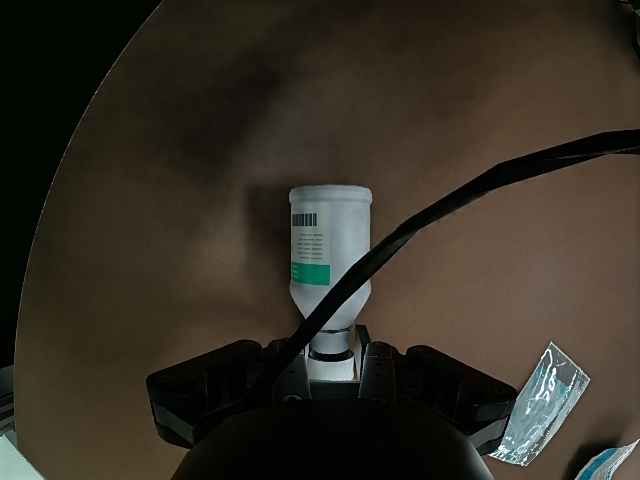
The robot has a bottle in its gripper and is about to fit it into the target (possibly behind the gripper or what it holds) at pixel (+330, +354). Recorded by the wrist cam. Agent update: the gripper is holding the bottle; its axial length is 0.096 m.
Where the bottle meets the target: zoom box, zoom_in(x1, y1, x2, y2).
zoom_in(240, 200, 450, 410)
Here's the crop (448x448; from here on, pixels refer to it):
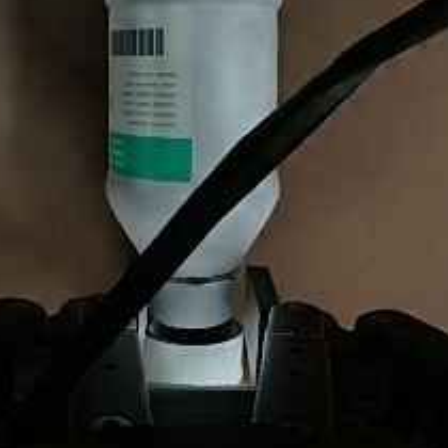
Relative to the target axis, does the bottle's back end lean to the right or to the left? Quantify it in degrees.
0.2° right
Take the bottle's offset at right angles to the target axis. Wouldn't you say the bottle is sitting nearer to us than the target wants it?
Yes
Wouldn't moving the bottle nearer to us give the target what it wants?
No
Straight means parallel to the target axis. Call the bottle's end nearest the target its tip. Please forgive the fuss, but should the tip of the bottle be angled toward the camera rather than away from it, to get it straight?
Yes
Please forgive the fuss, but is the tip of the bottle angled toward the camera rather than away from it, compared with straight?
No
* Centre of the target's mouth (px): (193, 328)
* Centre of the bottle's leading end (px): (191, 313)
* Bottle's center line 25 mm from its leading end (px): (192, 232)
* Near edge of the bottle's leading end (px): (191, 329)
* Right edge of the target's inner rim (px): (236, 328)
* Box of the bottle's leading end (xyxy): [150, 299, 232, 329]
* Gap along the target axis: 0.0057 m
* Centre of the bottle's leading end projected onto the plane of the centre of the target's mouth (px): (191, 331)
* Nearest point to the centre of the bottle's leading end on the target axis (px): (193, 310)
